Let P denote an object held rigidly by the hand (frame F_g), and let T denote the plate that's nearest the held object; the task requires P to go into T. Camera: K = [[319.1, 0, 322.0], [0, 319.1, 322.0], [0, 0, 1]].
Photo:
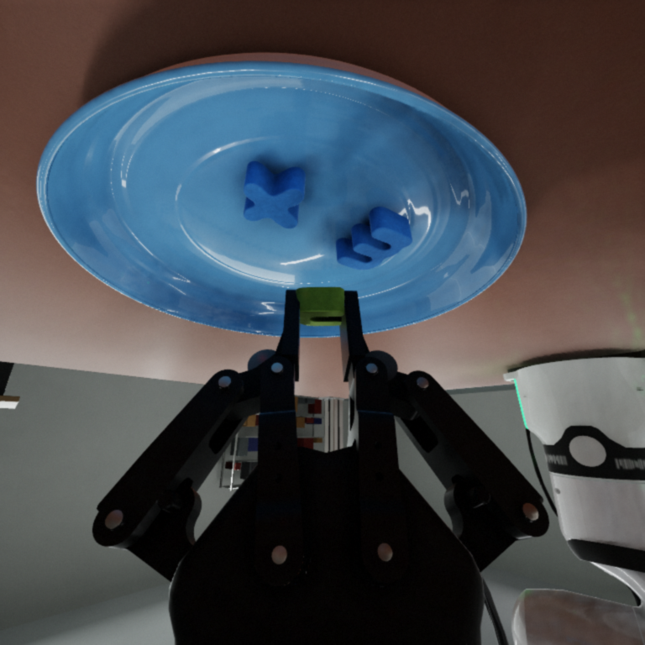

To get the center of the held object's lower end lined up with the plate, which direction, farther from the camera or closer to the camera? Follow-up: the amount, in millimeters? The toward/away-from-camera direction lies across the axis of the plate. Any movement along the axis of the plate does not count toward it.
3 mm farther
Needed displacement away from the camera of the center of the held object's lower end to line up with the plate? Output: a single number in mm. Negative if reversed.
3
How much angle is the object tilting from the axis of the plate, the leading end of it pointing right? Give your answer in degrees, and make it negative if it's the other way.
0
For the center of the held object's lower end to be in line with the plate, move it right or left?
Left
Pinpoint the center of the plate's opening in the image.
[294, 281]
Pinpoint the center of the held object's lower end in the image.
[320, 296]
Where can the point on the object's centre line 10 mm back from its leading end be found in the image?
[320, 315]
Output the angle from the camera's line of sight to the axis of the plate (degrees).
64
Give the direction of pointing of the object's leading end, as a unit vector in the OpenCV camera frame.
[0.01, -0.95, 0.31]
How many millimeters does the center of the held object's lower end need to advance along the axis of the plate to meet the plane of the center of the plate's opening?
9 mm
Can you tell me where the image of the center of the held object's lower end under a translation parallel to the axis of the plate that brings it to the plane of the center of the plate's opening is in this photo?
[321, 280]
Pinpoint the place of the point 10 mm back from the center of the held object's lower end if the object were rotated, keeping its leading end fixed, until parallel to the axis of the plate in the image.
[320, 315]
